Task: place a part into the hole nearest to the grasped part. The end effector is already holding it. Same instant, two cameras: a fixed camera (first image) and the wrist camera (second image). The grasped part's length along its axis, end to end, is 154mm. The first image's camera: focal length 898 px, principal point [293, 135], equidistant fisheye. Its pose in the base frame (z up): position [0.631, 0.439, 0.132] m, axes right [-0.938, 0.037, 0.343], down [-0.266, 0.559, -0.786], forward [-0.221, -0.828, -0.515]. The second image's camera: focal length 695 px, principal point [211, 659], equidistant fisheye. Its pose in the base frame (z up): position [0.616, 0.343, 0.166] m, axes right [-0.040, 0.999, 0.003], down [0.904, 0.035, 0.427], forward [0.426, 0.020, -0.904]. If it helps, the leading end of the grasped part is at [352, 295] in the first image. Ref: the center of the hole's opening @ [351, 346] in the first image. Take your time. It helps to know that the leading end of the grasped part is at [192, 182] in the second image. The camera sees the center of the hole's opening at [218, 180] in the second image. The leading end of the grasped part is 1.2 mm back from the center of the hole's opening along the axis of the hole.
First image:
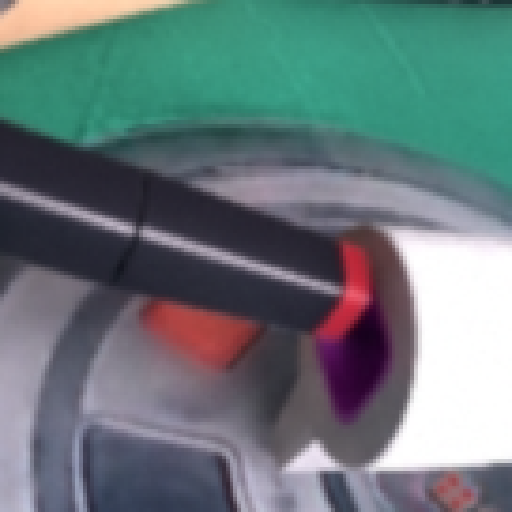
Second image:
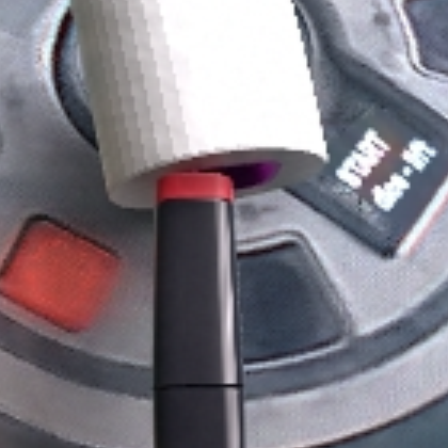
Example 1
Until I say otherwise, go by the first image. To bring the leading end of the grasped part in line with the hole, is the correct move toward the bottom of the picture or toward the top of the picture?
down
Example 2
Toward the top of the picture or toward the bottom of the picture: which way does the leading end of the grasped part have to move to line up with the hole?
down
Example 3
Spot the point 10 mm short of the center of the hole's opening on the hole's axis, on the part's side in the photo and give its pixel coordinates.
[293, 343]
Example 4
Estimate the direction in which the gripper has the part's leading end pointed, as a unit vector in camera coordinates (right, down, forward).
[0.89, 0.32, 0.33]
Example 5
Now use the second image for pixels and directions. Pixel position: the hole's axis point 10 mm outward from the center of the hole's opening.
[228, 231]
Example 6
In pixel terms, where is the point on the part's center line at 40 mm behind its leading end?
[197, 406]
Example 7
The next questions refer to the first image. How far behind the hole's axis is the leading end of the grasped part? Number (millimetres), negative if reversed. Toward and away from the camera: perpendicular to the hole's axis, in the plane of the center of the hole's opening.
-1.7
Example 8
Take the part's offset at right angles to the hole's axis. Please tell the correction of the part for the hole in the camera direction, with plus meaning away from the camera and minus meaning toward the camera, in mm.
+1.7 mm
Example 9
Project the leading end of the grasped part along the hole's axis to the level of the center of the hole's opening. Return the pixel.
[359, 295]
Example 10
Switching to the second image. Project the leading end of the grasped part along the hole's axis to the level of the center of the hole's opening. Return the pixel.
[191, 176]
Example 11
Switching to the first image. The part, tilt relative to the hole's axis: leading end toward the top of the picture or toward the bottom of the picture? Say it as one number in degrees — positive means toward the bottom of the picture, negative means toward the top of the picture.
10.9
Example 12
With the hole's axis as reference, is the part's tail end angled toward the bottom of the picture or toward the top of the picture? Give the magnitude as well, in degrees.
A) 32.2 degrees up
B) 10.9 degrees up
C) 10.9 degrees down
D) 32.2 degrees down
B
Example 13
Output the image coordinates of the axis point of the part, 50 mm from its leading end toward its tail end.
[38, 199]
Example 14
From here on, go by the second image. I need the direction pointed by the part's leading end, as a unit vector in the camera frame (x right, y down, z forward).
[-0.02, -0.95, -0.32]
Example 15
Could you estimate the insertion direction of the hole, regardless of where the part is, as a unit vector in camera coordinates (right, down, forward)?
[-0.18, -0.89, -0.42]
